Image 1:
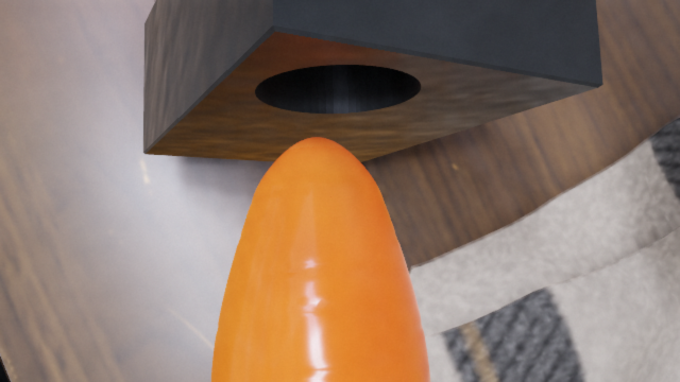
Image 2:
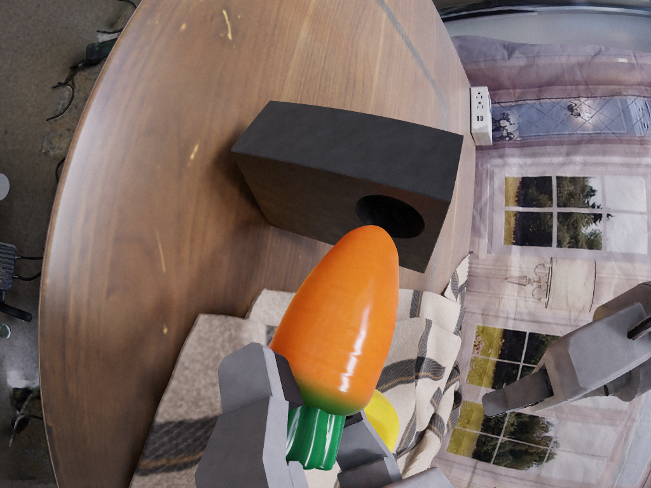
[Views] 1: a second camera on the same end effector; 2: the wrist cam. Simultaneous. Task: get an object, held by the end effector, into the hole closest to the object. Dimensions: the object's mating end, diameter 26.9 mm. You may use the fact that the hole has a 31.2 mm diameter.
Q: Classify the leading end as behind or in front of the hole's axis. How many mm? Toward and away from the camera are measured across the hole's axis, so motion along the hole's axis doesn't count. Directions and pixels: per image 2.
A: 3 mm in front

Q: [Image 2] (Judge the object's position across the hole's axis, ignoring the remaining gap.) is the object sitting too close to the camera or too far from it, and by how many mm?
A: too close to the camera, 3 mm

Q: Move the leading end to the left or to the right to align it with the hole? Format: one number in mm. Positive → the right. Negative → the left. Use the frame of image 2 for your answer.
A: +3

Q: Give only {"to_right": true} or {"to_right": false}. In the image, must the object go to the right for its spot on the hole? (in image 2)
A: {"to_right": true}

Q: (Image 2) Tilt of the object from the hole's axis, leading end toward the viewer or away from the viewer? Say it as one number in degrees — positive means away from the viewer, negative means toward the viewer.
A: +0.5
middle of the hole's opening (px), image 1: (337, 92)
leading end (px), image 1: (316, 138)
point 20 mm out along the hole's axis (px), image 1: (341, 199)
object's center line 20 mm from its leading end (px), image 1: (318, 246)
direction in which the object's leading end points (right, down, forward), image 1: [-0.02, -0.99, 0.13]
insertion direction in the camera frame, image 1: [-0.03, -0.99, 0.12]
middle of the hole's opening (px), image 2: (389, 218)
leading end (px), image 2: (377, 228)
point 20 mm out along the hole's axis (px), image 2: (374, 258)
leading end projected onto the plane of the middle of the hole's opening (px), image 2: (384, 212)
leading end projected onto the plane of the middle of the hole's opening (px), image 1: (315, 94)

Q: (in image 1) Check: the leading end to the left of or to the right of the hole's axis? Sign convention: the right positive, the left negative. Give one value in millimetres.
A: -4

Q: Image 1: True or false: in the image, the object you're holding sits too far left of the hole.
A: True
